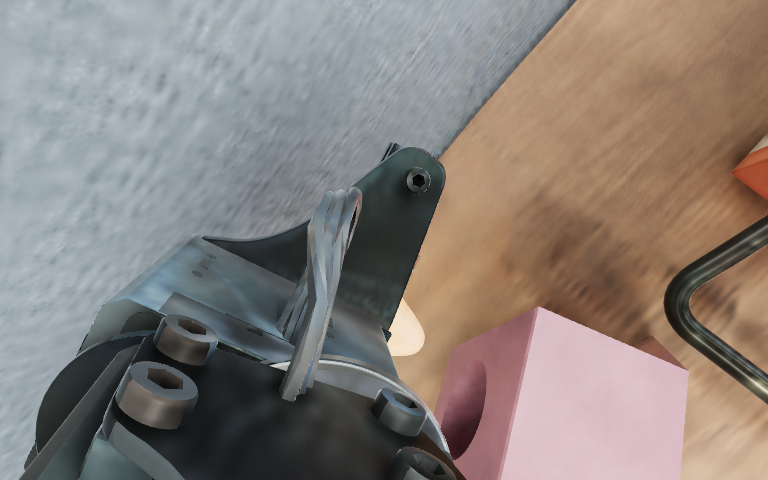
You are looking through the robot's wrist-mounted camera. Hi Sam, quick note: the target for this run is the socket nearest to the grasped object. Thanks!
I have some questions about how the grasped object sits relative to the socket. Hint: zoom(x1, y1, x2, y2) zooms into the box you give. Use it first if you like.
zoom(310, 150, 610, 450)
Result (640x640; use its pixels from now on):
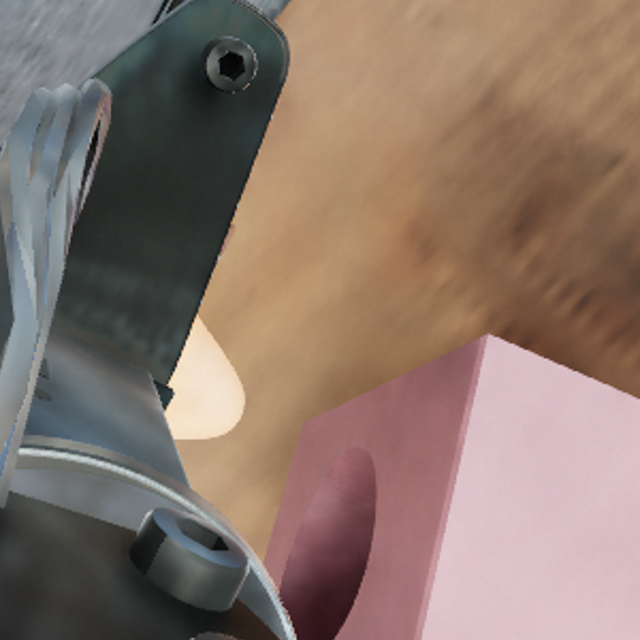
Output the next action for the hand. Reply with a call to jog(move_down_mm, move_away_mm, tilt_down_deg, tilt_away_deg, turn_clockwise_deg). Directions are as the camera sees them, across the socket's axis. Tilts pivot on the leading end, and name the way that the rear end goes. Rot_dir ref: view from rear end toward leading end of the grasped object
jog(14.2, 13.2, 6, -9, 0)
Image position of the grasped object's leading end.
(240, 417)
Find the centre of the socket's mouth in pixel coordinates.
(325, 554)
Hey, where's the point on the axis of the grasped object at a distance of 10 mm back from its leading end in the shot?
(180, 385)
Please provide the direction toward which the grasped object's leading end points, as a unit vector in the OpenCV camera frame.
[0.88, 0.46, -0.08]
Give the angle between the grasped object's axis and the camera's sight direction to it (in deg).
85.9
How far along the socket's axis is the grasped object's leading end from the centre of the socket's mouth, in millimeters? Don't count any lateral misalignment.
24 mm
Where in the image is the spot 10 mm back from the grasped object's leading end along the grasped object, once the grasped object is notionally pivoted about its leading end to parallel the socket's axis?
(178, 392)
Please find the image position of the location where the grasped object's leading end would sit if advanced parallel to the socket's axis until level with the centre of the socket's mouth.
(385, 477)
